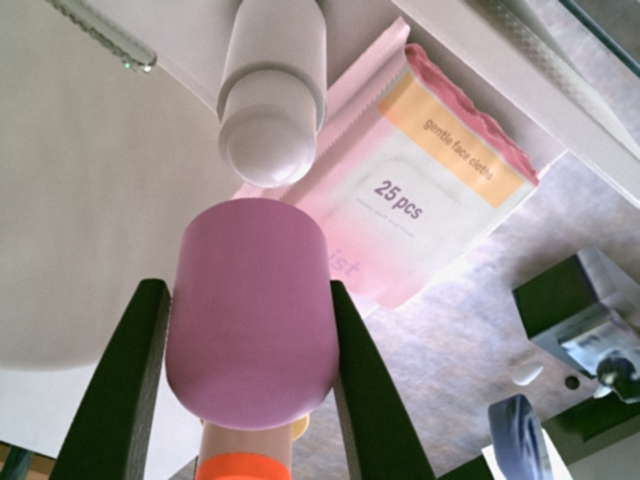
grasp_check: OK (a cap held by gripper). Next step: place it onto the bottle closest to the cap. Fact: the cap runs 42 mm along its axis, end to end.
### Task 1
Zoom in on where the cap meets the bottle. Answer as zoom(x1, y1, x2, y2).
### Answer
zoom(70, 90, 340, 360)
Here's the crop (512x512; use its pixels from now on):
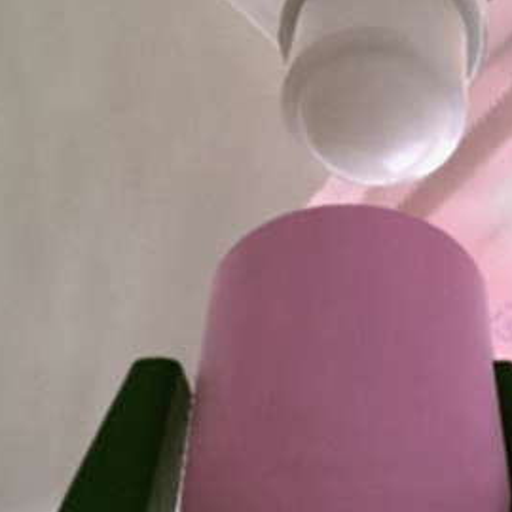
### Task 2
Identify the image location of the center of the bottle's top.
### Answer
[369, 149]
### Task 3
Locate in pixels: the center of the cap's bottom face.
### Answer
[349, 313]
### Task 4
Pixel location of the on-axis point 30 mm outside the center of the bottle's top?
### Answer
[356, 273]
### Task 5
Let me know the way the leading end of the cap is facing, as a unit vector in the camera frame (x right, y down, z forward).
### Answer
[-0.07, -0.67, 0.74]
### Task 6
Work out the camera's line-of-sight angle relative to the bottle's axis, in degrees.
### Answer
34°
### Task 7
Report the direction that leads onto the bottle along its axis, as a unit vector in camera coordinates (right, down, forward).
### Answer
[-0.01, -0.65, 0.76]
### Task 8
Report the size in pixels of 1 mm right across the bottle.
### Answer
6.4
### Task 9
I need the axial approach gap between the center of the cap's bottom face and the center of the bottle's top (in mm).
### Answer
38.0 mm
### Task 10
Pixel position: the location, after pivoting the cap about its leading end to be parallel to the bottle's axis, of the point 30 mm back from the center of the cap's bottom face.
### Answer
[329, 494]
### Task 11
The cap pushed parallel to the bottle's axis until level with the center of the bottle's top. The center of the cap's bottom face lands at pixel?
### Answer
[367, 150]
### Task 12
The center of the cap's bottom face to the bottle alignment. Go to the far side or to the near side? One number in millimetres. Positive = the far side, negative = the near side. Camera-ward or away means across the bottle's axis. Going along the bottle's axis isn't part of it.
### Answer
-0.2
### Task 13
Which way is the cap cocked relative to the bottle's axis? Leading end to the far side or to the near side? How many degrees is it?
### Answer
Near side, 1°
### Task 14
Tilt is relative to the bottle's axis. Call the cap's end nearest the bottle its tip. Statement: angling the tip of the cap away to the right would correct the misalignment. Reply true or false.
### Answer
true
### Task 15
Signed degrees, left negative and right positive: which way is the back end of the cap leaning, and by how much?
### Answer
+4°
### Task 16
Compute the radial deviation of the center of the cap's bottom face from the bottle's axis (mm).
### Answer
0.3 mm
